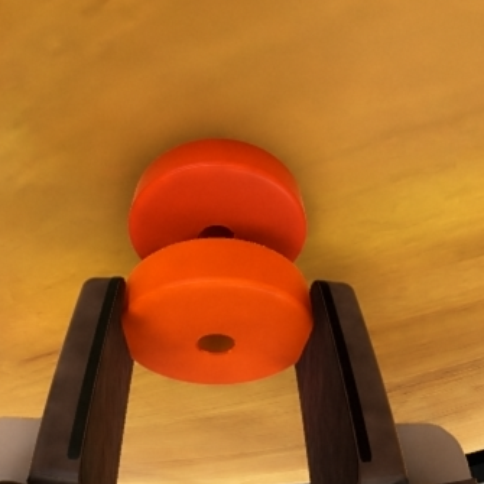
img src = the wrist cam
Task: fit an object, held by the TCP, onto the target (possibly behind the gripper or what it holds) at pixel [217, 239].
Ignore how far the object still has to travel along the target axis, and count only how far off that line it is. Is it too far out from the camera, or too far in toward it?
Too far out from the camera, 7 mm.

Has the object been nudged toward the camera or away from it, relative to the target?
Away from it
